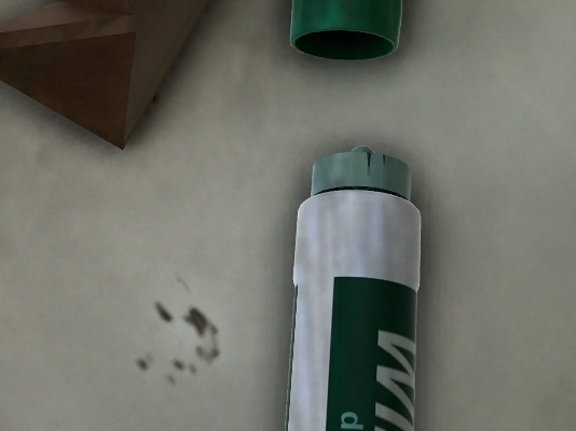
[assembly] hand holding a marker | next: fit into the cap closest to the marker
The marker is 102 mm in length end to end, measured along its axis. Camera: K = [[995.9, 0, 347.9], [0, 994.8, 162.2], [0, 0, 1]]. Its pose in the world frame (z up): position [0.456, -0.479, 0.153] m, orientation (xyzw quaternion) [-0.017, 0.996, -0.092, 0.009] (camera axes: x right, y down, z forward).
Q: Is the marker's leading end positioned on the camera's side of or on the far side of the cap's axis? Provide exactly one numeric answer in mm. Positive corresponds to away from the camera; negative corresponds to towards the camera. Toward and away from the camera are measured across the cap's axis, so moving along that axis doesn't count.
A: -3.1

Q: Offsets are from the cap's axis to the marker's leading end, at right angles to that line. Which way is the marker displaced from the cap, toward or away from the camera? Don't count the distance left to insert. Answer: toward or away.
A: toward

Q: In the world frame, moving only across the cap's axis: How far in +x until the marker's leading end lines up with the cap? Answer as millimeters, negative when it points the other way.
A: 3.4

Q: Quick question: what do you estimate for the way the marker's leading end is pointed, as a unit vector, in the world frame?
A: [-0.01, -0.98, -0.20]

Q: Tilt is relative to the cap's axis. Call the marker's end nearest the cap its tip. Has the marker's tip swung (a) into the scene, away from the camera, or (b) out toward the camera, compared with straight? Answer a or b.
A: a

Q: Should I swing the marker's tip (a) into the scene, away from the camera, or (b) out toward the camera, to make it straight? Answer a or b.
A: b

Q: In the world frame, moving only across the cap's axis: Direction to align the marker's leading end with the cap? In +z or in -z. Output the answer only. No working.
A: -z

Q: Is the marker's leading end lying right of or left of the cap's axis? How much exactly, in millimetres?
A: 3.4 mm right

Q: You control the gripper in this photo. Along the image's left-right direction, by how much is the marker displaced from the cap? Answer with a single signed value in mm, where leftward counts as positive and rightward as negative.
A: -3.4 mm

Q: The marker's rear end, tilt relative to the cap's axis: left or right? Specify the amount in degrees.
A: 0.8 deg left

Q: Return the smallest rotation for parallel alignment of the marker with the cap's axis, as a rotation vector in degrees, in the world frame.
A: [-11, 0, 1]
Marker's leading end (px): (363, 146)
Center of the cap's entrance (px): (343, 45)
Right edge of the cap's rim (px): (393, 47)
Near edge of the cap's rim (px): (343, 30)
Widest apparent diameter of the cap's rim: 98 px
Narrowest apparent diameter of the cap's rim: 29 px
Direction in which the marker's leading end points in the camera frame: [0.05, -0.93, 0.37]
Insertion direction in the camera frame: [0.04, -0.98, 0.18]
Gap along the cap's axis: 16.0 mm
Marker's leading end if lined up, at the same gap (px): (339, 150)
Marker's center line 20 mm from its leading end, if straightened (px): (358, 285)
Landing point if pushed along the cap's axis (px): (366, 40)
